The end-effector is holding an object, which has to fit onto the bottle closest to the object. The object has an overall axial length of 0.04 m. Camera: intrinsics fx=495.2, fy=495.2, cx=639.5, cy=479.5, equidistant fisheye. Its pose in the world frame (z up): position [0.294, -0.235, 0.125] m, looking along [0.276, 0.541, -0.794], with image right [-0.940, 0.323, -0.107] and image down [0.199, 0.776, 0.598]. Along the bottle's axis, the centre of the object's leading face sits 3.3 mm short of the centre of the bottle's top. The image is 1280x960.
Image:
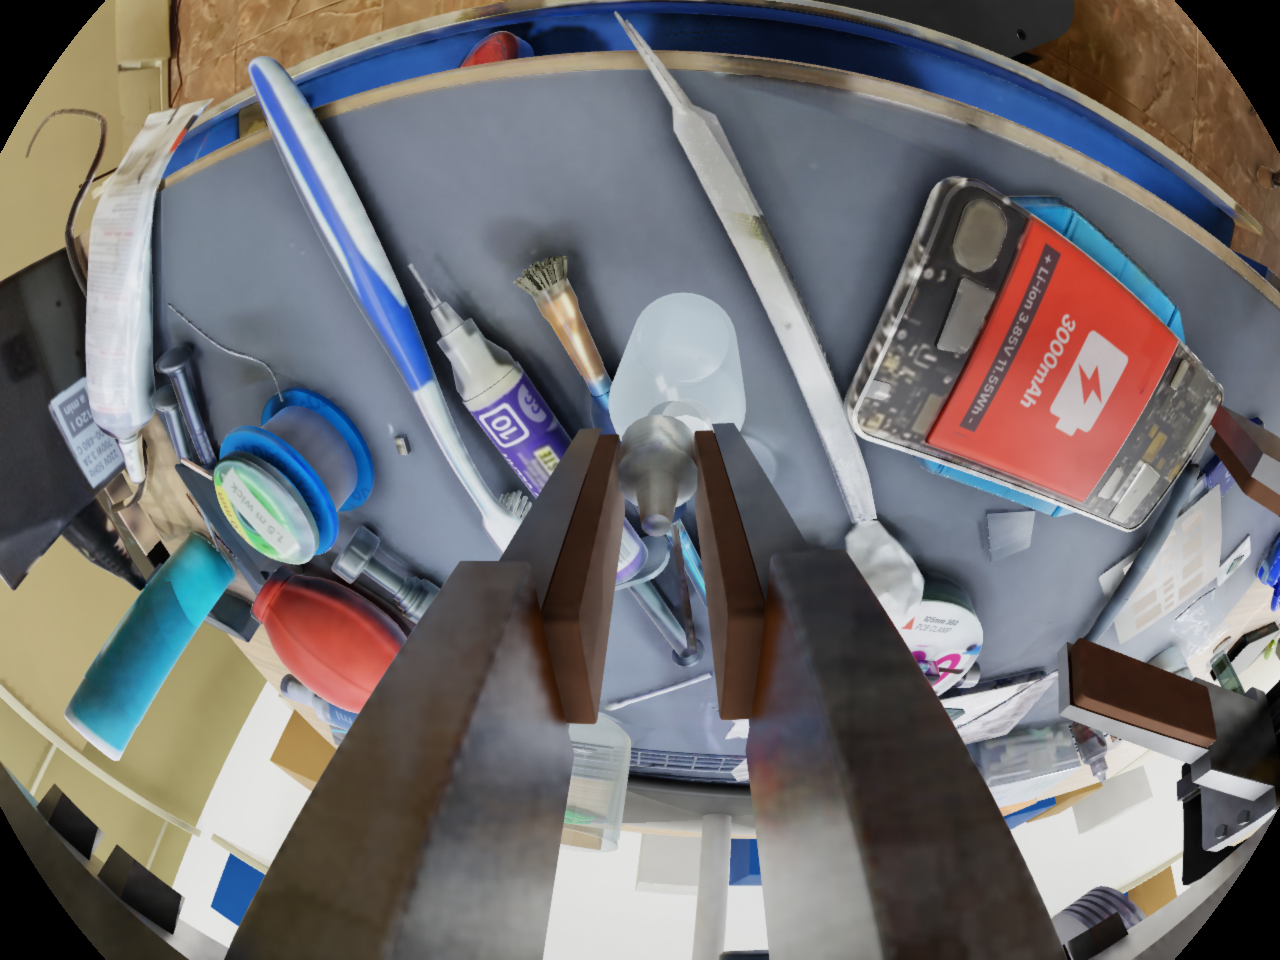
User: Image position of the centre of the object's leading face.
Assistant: (658, 447)
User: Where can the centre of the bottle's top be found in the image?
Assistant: (685, 439)
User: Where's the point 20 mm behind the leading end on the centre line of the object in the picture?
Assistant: (656, 526)
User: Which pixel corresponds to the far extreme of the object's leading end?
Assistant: (656, 478)
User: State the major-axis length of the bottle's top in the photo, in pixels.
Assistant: 55
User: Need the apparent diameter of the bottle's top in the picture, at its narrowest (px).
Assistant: 46
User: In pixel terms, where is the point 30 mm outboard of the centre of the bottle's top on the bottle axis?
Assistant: (677, 564)
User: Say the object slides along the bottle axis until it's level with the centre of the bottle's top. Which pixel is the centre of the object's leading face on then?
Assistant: (659, 437)
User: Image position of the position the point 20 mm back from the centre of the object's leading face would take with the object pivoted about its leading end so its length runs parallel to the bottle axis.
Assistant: (647, 526)
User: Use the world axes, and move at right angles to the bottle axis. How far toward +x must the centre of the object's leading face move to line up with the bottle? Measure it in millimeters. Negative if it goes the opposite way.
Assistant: -4
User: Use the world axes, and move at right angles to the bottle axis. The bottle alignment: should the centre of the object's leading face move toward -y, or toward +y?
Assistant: +y
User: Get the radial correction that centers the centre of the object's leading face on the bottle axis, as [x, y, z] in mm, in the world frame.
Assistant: [-4.3, 1.5, 0.0]
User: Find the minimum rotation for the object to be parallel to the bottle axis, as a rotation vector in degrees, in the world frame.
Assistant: [1, 3, 0]
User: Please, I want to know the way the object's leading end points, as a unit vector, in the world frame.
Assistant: [0.06, -0.01, -1.00]
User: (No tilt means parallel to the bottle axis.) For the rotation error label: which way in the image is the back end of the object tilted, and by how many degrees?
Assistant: Right, 3°
